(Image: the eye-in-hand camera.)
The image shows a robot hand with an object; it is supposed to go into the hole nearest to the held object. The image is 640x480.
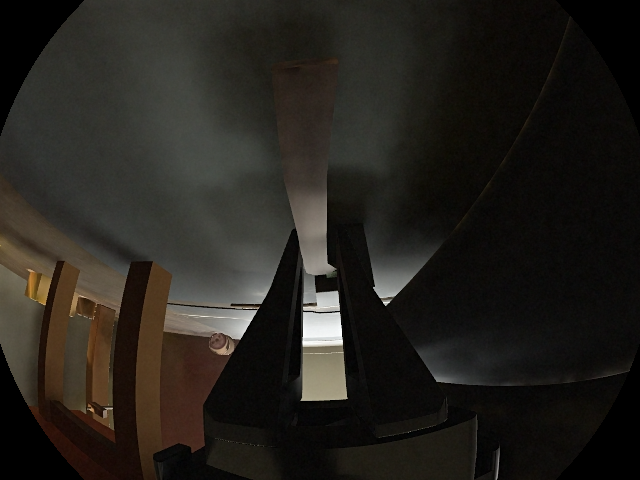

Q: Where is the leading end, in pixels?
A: (320, 272)
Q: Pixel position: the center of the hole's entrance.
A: (340, 273)
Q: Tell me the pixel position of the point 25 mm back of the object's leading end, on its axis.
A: (320, 260)
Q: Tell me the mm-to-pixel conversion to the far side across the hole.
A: 1.5
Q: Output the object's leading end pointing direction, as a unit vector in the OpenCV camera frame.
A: [0.01, 0.38, 0.93]
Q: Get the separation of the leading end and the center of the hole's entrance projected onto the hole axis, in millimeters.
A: 7
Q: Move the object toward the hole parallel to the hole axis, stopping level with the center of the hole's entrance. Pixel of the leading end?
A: (321, 276)
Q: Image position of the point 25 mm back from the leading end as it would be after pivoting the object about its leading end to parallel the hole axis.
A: (320, 254)
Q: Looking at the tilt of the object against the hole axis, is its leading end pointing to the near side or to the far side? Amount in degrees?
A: 7° to the far side
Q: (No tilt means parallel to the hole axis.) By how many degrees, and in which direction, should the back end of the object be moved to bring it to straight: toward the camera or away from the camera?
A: 7°, away from the camera
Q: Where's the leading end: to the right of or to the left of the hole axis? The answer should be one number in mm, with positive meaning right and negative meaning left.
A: -12
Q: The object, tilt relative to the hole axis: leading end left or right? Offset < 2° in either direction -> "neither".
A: neither
